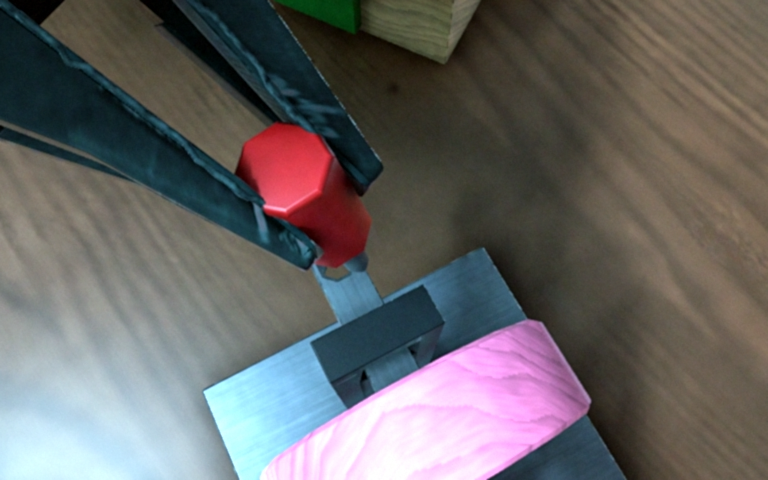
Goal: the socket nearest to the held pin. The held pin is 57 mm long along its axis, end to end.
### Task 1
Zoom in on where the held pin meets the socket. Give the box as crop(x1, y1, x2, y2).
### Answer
crop(300, 200, 460, 360)
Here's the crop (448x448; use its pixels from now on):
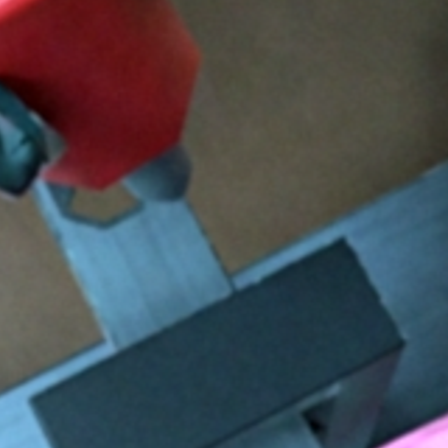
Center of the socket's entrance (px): (100, 175)
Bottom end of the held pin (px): (173, 188)
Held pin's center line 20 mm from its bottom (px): (115, 115)
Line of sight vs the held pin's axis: 20°
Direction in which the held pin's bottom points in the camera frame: [0.18, 0.31, 0.93]
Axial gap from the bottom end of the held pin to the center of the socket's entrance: 2.3 mm
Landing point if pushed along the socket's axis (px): (174, 196)
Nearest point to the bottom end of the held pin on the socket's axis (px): (98, 167)
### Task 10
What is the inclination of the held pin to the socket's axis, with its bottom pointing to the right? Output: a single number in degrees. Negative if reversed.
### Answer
10
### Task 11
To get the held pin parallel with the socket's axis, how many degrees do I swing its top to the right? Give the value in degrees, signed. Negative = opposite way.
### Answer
10
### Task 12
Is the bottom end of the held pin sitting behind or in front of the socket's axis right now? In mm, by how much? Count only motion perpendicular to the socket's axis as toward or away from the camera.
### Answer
In front, 3.1 mm
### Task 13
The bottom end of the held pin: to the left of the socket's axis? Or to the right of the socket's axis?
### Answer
Right
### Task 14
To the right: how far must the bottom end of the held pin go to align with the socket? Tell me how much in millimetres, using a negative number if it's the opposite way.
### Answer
-5.8
